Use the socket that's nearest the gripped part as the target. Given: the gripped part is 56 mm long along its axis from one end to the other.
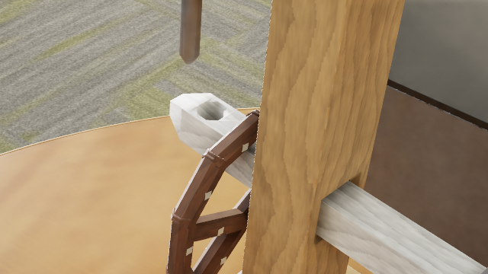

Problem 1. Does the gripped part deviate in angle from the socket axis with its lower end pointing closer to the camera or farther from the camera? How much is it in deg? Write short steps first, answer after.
If it were straight, the gripped part would be seen about 56° from end-on
It's seen about 52° from end-on
Its top leans 56 - 52 = 4° closer to the camera, so its lower end points farther from the camera
Answer: Farther, 4°
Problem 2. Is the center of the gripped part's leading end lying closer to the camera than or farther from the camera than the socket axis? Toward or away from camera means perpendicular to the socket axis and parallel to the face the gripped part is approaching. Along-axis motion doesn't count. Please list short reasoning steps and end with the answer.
Lower end at (189, 62), socket at (212, 110)
Gap along the axis ≈ 15.0 mm
Pushed straight in, it lands at (187, 102)
Its miss has a component of 7.2 px farther from the camera
Scale that way ≈ 1.91 px/mm
Offset = 7.2 / 1.91 = 3.8 mm
Answer: Farther
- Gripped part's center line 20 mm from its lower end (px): (191, 7)
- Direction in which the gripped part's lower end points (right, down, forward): [-0.08, 0.73, 0.68]
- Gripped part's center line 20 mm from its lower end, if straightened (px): (191, 5)
